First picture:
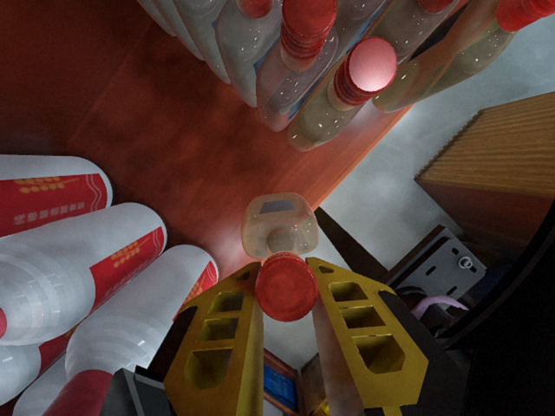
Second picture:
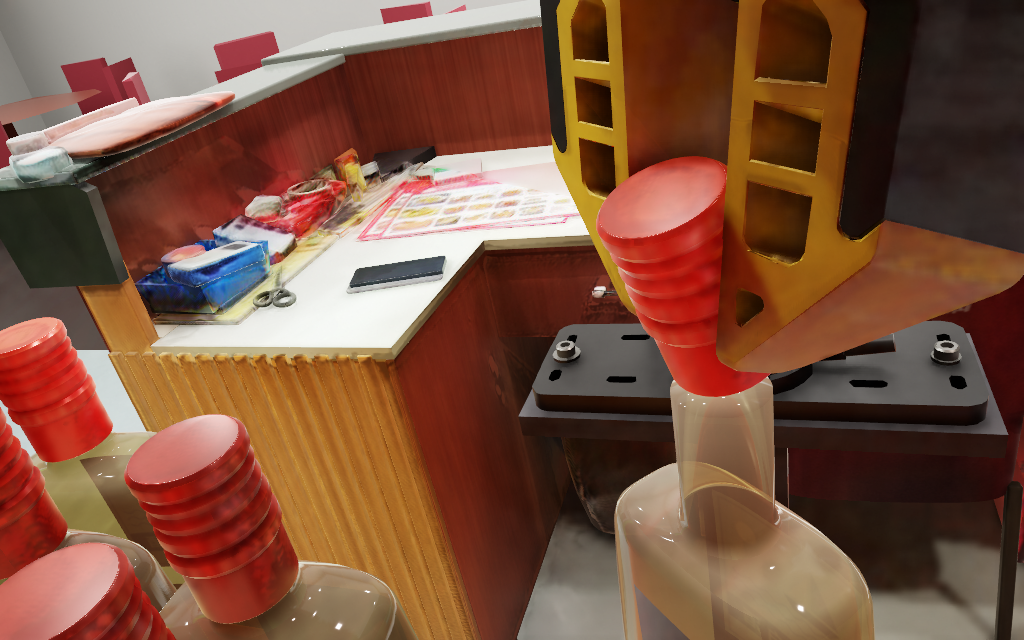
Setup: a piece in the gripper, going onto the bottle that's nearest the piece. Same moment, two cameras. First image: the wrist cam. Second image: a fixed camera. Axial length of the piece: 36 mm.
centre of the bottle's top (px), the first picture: [283, 262]
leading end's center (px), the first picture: [284, 271]
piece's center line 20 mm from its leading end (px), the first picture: [285, 279]
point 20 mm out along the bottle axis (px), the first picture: [285, 282]
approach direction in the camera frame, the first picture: [-0.02, -0.21, 0.98]
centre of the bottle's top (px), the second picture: [720, 388]
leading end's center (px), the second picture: [726, 355]
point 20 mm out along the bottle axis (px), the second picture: [714, 293]
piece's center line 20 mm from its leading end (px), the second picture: [692, 274]
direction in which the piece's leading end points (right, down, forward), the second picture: [0.44, 0.71, 0.55]
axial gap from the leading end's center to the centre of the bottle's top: 6.3 mm
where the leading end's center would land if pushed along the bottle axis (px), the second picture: [727, 384]
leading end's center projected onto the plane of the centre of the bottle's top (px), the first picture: [283, 265]

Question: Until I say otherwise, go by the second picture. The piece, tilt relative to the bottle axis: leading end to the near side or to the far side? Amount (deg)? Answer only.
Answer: 12° to the far side

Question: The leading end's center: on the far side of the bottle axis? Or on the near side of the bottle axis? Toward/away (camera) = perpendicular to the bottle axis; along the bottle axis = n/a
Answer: far side

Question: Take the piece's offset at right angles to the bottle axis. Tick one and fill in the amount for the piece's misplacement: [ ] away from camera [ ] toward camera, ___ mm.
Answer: Away from camera, 1.3 mm

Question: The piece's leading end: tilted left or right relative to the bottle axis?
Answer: right

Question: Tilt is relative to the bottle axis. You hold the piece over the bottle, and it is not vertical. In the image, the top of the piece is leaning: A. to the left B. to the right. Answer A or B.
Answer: A
